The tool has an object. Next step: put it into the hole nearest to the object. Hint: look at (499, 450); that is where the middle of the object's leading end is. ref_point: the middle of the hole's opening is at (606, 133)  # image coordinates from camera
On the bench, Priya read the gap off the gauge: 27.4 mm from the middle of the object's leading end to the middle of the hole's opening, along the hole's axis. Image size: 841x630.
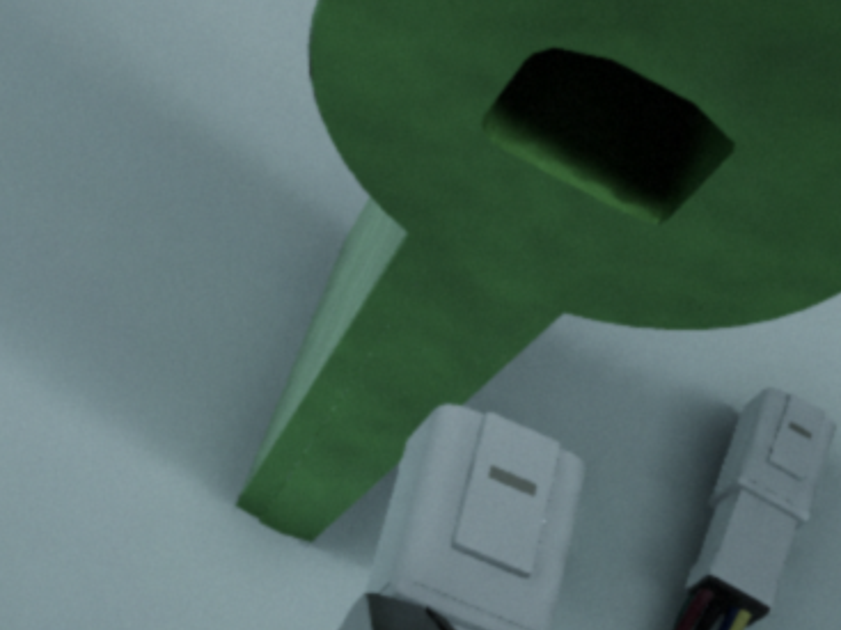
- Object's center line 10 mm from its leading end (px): (460, 580)
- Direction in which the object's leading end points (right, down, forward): [0.27, -0.77, 0.57]
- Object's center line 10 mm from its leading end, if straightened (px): (457, 579)
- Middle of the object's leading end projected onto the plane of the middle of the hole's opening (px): (596, 149)
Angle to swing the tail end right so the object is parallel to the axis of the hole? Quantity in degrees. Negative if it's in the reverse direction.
-1
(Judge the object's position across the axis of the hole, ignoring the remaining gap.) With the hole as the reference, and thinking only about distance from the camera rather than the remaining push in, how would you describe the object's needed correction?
Closer to the camera
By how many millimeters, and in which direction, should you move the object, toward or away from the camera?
2 mm toward the camera
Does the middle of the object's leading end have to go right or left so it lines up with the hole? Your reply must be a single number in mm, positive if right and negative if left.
0
